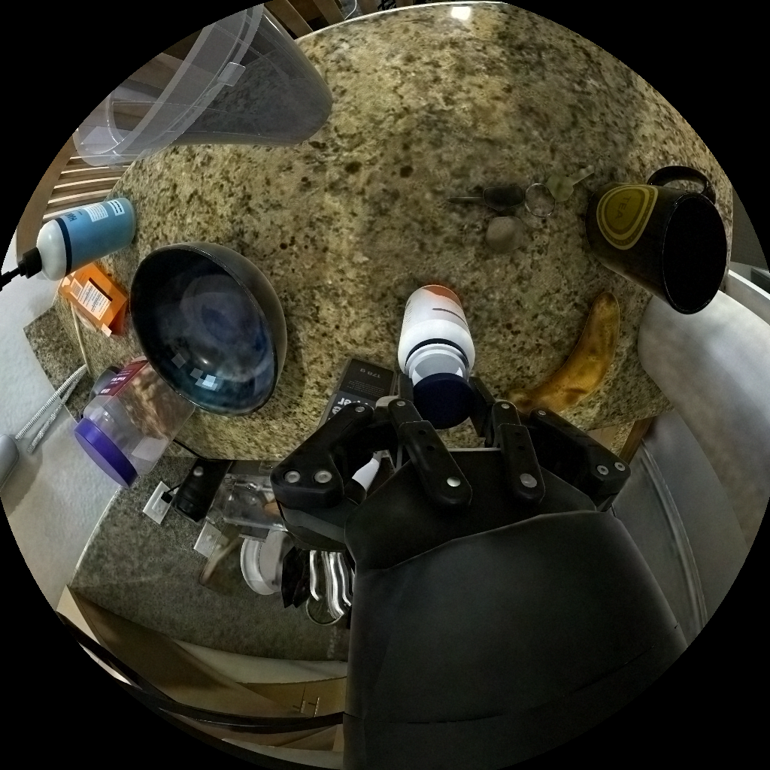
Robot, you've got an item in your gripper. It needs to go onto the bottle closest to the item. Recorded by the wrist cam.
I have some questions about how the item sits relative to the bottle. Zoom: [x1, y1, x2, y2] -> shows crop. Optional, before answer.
[380, 330, 510, 460]
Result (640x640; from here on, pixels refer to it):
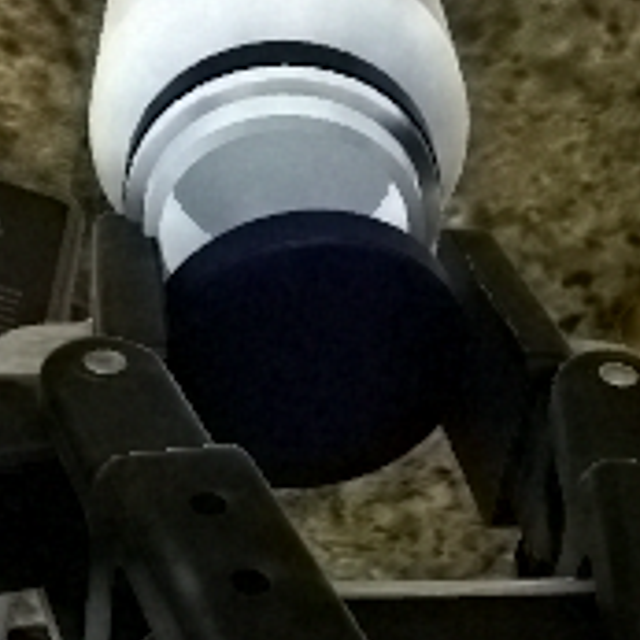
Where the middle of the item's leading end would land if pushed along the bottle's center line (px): (302, 322)
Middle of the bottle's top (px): (284, 236)
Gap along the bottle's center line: 4 mm
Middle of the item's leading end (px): (302, 341)
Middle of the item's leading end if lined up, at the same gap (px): (285, 255)
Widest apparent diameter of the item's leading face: 319 px
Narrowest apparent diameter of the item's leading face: 245 px

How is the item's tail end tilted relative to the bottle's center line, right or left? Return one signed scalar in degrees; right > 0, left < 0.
+5.5
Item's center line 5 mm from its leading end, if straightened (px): (304, 369)

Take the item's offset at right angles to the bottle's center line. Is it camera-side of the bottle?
No.

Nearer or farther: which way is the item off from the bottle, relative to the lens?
Farther
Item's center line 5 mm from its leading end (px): (308, 368)
